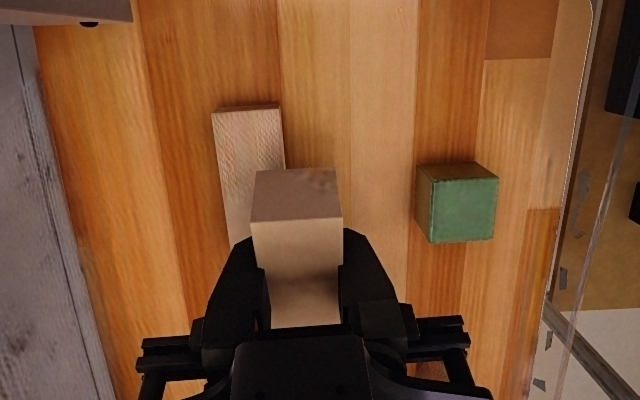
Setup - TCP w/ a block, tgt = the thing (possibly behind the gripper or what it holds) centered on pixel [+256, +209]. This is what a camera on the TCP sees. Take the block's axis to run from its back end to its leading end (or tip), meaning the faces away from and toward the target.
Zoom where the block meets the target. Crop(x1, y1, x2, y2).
crop(140, 30, 450, 340)
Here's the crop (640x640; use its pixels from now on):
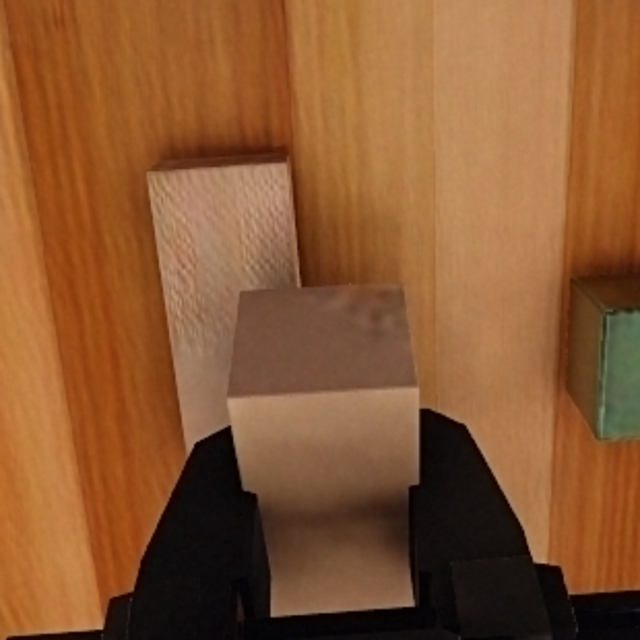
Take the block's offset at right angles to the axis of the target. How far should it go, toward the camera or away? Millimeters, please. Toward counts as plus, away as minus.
-3.9 mm
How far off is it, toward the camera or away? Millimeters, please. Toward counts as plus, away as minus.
+3.9 mm
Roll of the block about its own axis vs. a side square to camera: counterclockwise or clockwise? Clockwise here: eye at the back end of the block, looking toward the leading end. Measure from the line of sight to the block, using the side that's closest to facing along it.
counterclockwise
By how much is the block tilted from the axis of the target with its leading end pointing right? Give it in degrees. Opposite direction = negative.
-4
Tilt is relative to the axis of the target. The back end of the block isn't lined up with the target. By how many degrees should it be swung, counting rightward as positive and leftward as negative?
-4°
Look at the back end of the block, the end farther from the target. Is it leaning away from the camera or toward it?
Away
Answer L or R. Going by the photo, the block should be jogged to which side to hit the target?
L
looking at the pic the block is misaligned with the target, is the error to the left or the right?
to the right
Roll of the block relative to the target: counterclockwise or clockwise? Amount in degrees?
0°
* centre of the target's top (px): (239, 369)
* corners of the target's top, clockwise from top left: (144, 169), (288, 160), (321, 540), (198, 548)
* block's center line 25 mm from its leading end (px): (334, 508)
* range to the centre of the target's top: 19.9 cm
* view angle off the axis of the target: 23°
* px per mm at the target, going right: 4.5
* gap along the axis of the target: 24.6 mm
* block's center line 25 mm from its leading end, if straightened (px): (331, 473)
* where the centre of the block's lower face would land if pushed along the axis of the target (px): (333, 367)
